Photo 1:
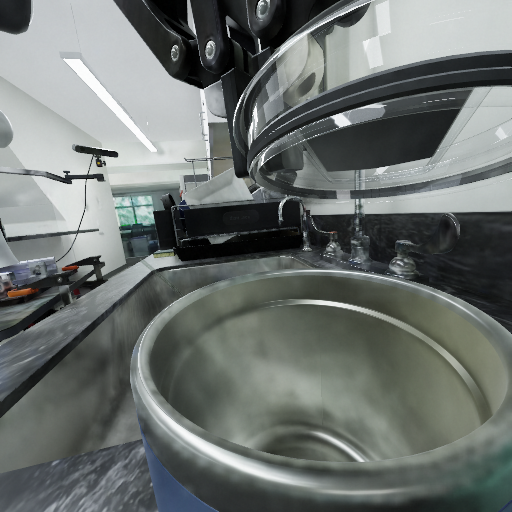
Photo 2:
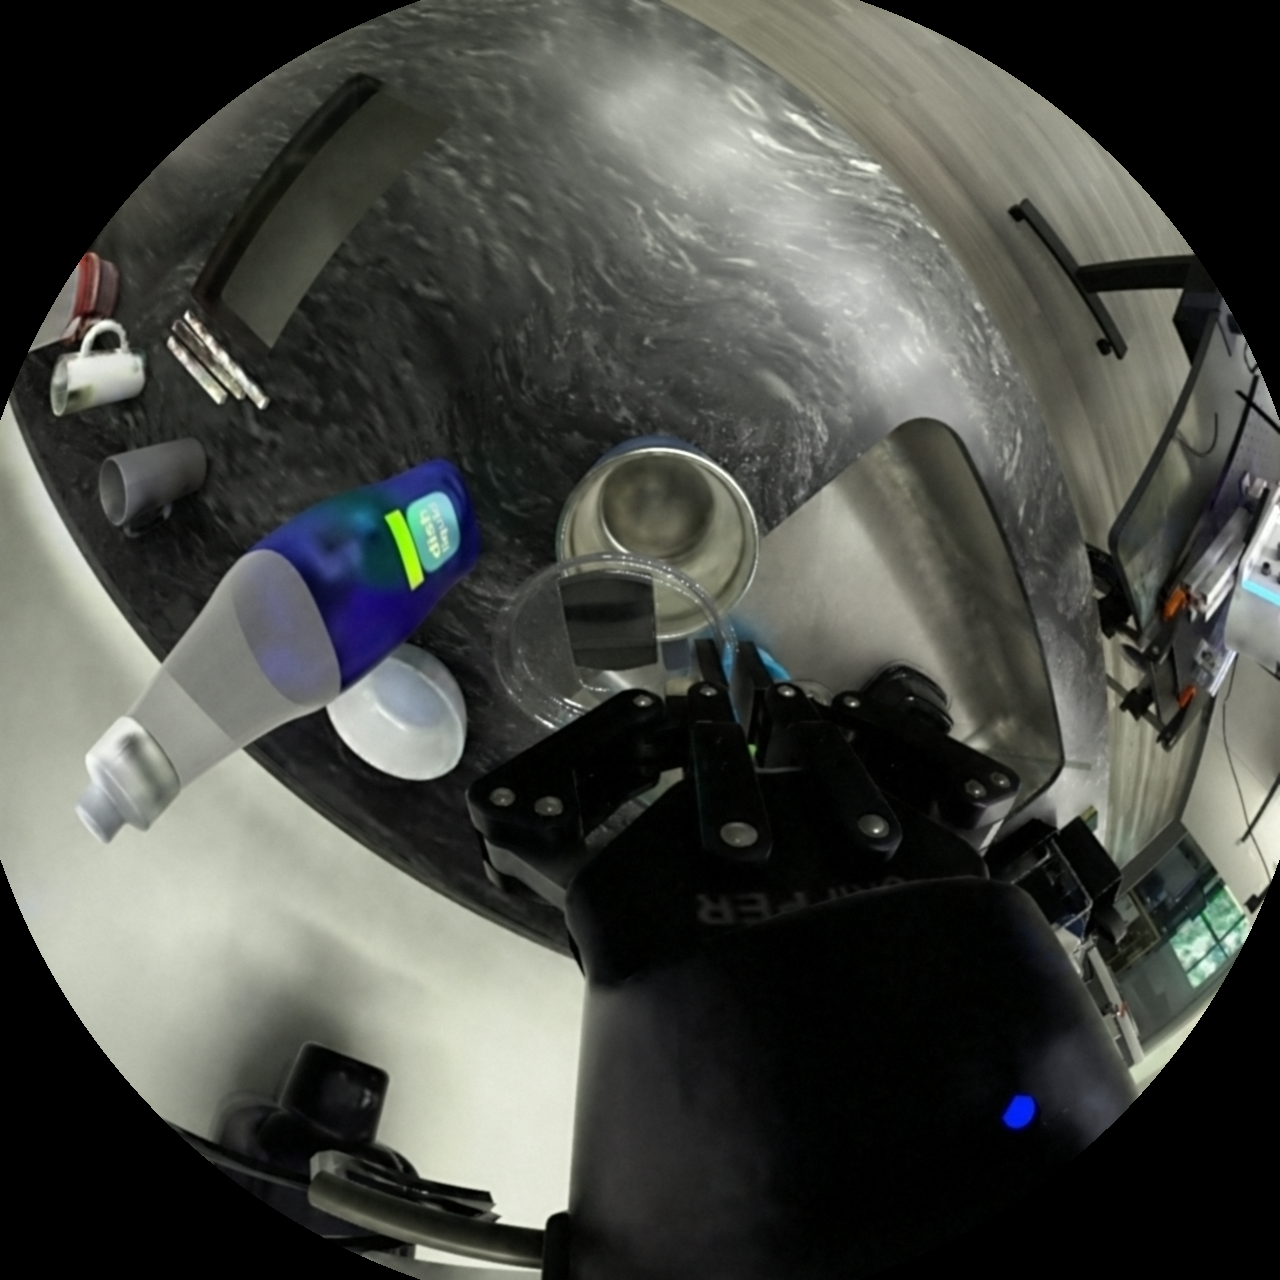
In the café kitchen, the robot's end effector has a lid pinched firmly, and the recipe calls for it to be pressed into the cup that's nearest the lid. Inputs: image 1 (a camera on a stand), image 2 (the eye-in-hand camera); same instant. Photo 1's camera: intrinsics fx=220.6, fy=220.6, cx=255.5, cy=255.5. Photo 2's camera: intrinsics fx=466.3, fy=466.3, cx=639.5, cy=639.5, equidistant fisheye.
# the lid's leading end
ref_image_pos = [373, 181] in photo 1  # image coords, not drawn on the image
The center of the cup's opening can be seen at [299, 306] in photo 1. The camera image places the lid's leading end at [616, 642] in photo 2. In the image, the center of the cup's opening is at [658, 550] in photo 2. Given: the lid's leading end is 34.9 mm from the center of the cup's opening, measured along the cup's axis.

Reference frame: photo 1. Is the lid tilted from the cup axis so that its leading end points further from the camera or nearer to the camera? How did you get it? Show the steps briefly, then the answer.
If it were straight, the lid would be seen about 95° from end-on
It's seen about 105° from end-on
Its tail end leans 105 - 95 = 10° further from the camera, so its leading end points nearer to the camera
=> nearer
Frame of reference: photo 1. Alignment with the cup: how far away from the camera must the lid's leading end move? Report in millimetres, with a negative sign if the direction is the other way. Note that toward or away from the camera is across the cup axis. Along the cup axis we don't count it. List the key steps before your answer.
Photo 1: leading end at [373, 181], cup at [299, 306]
Photo 2: leading end at [616, 642], cup at [658, 550]
Let g be the gap along the axis, d the offset away from photo 1's camera, and s the offset to the right in photo 1
s ≈ 22.2 mm
In photo 1 it looks 38.9 mm out along the axis: 0.91 g + 0.4 d - 0.07 s = 38.9
In photo 2 it looks 33.4 mm out along the axis: 0.29 g + 0.95 d + 0.13 s = 33.4
Solving: g = 35.0 mm, d = 21.4 mm
=> -21.4
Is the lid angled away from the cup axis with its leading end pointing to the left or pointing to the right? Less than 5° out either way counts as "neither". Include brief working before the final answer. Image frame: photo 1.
Leading end at [373, 181]
10 mm back along its center line: [374, 149]
If it were straight, that would be at [373, 148]
The difference has a component of 1.9 px to the right
At about 3.59 px/mm, that's 1.9 / 3.59 = 0.5 mm
Its tail end leans asin(0.5 / 10) = 3° that way, so its leading end points to the left
=> neither
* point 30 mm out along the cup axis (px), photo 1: [293, 202]
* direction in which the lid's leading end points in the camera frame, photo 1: [-0.02, 1.00, 0.05]
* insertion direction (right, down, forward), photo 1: [0.09, 0.98, 0.19]
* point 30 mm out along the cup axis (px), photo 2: [660, 574]
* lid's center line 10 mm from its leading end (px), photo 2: [614, 658]
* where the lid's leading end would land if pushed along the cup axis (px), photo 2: [620, 605]
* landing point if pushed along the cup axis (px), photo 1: [372, 284]
